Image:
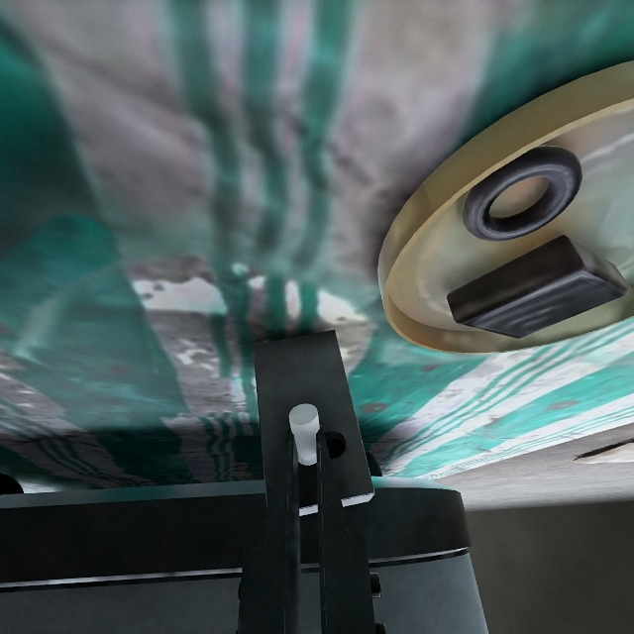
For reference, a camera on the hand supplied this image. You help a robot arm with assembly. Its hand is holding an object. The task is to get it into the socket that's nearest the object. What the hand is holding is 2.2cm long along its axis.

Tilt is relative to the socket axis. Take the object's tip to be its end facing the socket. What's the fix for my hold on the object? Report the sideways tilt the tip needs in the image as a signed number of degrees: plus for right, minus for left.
-4°

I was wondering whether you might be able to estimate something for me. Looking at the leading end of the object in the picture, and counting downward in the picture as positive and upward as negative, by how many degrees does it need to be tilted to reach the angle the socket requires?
-24°

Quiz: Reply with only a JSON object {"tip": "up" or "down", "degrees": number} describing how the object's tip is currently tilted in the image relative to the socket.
{"tip": "down", "degrees": 24}

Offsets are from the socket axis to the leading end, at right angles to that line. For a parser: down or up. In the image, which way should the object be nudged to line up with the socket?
up

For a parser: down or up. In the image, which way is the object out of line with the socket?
down

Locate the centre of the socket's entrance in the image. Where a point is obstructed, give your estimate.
(330, 444)

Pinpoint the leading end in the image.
(309, 454)

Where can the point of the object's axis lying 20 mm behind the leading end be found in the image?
(300, 417)

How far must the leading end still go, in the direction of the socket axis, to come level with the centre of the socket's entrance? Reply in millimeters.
Unclear when looking along the axis: probably 1 to 15 mm. A look from the side would help.

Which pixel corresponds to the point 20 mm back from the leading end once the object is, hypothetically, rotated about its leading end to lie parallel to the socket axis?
(304, 442)

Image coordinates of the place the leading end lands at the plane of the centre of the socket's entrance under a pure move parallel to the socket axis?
(311, 457)
